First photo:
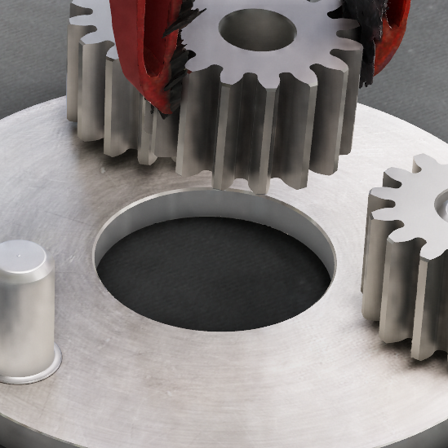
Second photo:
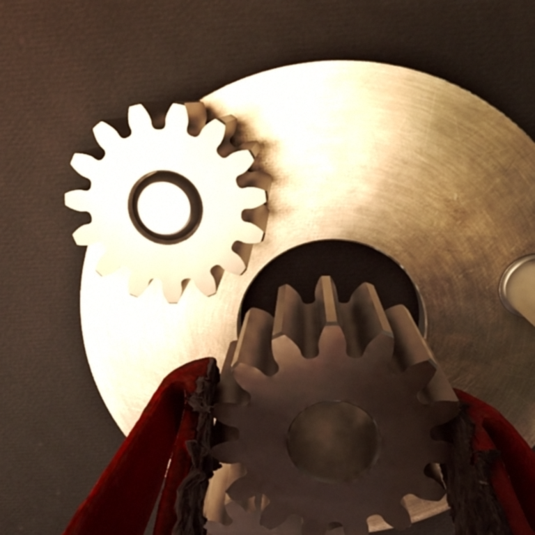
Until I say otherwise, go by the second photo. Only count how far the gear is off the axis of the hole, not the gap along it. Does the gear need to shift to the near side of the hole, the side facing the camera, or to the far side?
far

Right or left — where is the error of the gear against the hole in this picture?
Left
